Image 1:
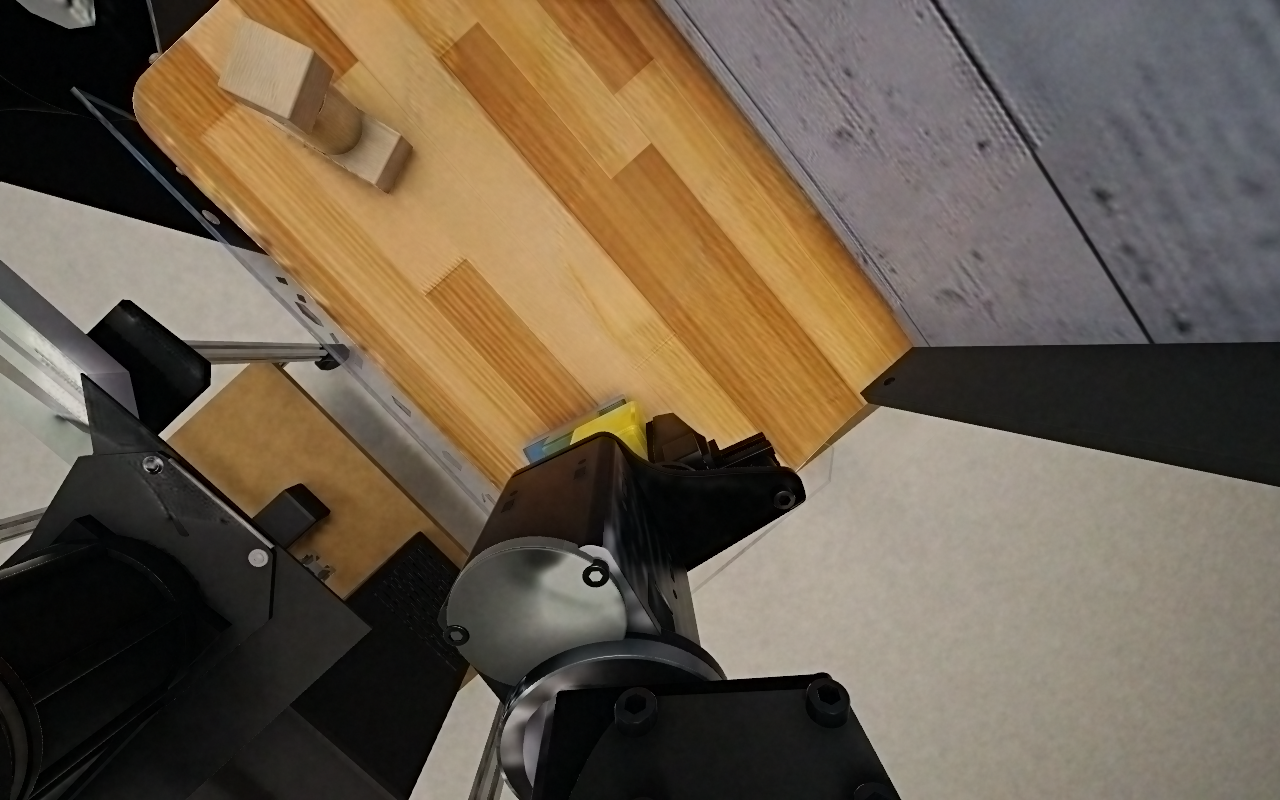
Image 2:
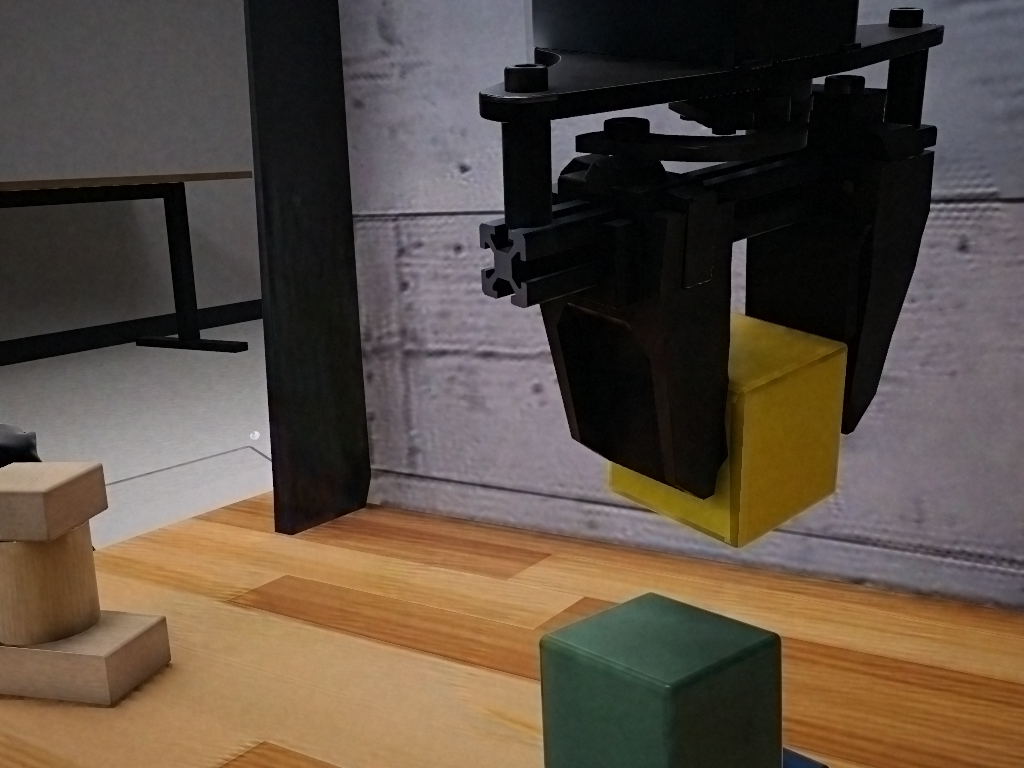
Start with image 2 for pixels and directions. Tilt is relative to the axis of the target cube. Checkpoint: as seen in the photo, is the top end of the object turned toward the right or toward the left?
right
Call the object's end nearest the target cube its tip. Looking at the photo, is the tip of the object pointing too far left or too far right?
It's pointing too far left.
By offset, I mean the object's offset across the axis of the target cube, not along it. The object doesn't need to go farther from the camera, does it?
No, it doesn't.
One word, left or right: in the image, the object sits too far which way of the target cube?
right
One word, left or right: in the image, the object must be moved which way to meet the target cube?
left
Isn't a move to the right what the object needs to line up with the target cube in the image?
No
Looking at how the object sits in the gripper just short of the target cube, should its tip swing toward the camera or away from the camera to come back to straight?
Its tip should swing 12° toward the camera.
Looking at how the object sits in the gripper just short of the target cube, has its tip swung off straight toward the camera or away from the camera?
Its tip has swung 12° away from the camera.
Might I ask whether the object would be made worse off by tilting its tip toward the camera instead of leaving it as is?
No
